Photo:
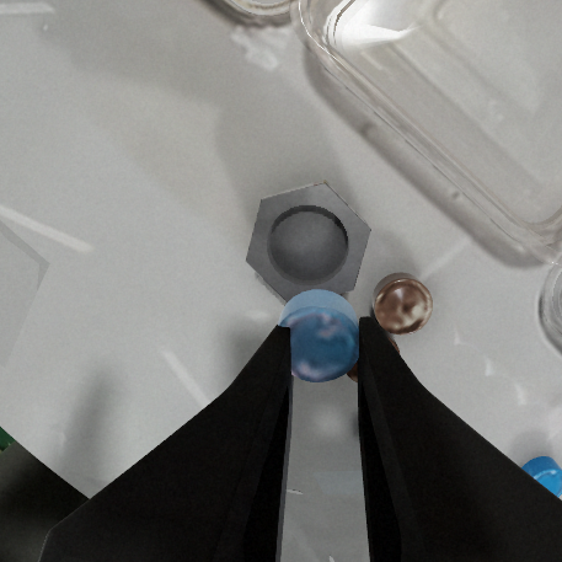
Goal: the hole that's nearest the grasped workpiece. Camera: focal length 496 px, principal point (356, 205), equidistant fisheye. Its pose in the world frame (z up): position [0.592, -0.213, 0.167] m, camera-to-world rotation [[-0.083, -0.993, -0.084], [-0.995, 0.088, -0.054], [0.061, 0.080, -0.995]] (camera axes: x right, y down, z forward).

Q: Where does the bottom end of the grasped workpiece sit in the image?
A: (318, 324)
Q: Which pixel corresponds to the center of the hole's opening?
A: (307, 245)
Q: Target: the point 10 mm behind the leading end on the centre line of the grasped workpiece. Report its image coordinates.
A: (317, 343)
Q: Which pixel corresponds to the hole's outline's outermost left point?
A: (266, 246)
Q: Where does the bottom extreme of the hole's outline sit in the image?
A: (308, 286)
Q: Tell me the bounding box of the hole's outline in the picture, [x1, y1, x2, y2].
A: [266, 205, 348, 285]
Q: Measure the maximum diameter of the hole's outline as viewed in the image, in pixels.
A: 83
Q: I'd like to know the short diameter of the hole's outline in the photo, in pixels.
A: 81
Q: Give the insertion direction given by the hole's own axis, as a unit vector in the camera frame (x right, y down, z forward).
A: [-0.06, -0.08, 0.99]
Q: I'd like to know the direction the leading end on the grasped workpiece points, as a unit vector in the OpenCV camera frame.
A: [-0.05, -0.19, 0.98]
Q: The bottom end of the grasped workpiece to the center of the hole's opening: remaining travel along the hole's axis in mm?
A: Unclear from nearly end-on: probably 19 to 34 mm. A side view would help.
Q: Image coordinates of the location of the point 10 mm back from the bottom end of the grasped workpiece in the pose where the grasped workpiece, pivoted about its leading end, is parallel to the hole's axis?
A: (317, 338)
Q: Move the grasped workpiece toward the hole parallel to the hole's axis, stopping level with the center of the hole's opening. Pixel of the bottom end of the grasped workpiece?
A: (319, 300)
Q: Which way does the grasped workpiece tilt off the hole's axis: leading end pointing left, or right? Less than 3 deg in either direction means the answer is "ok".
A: ok
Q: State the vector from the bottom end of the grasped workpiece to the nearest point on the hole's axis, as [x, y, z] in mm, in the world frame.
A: [16.2, 1.8, 0.0]
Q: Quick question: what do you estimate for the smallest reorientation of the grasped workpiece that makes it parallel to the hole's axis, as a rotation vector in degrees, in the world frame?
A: [1, 6, 0]
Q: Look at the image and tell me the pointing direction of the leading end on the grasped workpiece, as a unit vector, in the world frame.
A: [0.11, -0.02, -0.99]
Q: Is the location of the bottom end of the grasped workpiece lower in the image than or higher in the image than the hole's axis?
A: Lower
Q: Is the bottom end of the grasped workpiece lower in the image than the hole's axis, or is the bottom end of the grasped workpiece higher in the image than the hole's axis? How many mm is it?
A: 16 mm lower
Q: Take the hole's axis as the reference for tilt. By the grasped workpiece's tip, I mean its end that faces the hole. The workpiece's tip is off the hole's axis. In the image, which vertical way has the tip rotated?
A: Up
